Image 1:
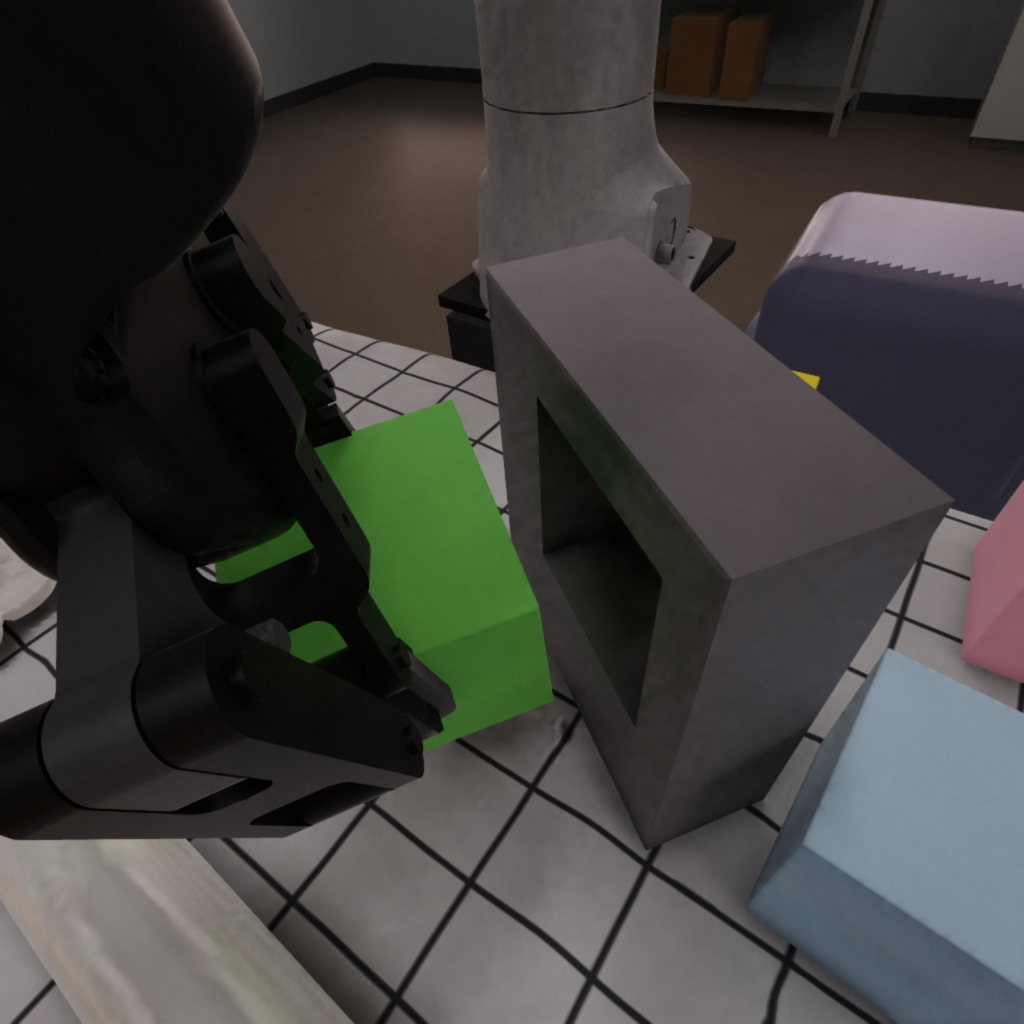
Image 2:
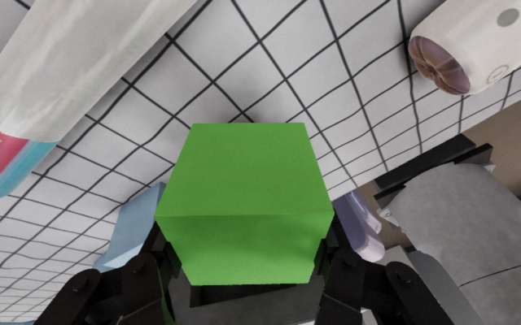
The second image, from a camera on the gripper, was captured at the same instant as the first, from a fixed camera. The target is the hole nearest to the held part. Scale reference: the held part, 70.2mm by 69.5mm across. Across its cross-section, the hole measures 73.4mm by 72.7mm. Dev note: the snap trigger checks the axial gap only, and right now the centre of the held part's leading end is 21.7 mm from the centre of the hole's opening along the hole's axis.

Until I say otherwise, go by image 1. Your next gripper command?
Tilt the held part's back end 5.5° nearer to the camera, pivoting on its leading end. Roll it 8.8° anticlockwise, as seen from its back end. Move the held part 9.2 mm toward the bottom of the picture and 5.0 mm nearer to the camera. Then push it straight in.
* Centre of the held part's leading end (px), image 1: [505, 557]
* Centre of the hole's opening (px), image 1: [586, 563]
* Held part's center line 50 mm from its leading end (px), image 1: [344, 615]
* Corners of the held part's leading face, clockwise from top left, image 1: [451, 397], [540, 607], [554, 701], [485, 527]
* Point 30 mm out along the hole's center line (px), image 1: [491, 595]
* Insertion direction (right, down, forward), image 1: [0.94, -0.29, 0.20]
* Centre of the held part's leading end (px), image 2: [250, 232]
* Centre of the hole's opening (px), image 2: [239, 244]
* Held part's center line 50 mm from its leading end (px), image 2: [248, 185]
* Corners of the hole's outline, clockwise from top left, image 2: [193, 212], [274, 199], [296, 286], [189, 308]
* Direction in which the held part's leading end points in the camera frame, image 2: [0.00, 0.76, 0.65]
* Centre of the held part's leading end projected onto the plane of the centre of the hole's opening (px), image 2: [252, 244]
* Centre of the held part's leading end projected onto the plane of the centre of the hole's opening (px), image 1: [572, 535]

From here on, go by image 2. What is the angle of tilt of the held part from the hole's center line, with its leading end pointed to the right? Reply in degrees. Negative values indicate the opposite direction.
-2.0

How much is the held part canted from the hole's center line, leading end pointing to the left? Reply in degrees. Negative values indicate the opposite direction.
2.0
